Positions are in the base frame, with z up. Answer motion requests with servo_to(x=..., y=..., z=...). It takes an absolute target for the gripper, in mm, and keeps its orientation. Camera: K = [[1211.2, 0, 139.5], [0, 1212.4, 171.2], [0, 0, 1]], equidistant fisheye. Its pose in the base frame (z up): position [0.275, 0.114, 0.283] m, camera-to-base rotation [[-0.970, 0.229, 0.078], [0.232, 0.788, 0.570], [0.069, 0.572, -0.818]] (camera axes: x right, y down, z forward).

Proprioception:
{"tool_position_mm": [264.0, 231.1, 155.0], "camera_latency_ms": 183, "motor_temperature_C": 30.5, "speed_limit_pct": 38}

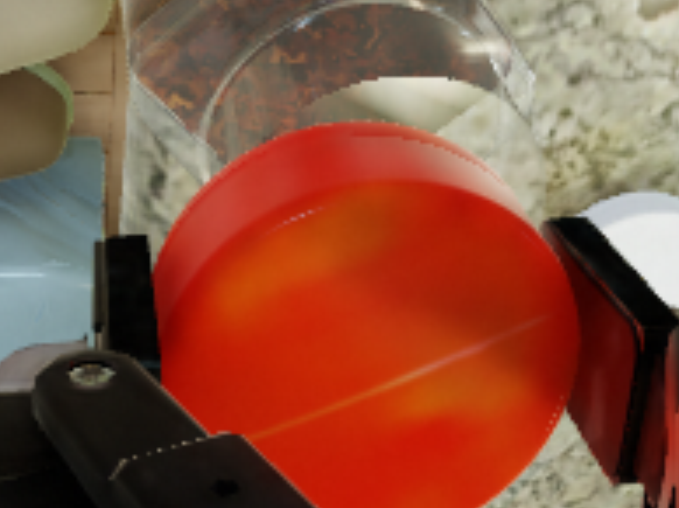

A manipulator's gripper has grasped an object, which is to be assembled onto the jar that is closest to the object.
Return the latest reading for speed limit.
38%

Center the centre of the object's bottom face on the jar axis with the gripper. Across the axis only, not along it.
servo_to(x=254.5, y=229.5, z=155.0)
